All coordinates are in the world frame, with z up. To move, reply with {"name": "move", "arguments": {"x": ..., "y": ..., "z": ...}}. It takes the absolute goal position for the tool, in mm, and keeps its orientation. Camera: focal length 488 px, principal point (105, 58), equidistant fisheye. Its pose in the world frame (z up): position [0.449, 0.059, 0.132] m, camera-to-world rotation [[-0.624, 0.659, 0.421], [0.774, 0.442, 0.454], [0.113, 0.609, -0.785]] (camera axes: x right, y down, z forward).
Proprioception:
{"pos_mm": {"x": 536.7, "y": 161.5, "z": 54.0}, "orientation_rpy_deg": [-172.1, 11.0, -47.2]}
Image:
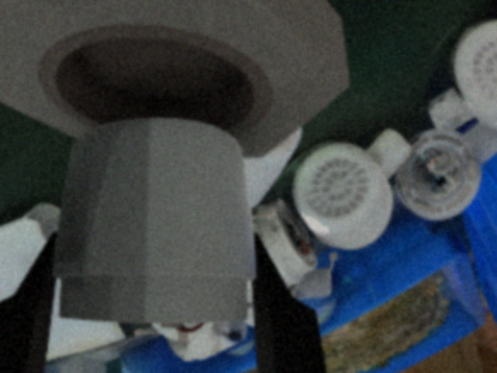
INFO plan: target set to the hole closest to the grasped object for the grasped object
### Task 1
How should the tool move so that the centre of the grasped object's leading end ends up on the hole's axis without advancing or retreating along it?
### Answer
{"name": "move", "arguments": {"x": 522.9, "y": 145.0, "z": 60.5}}
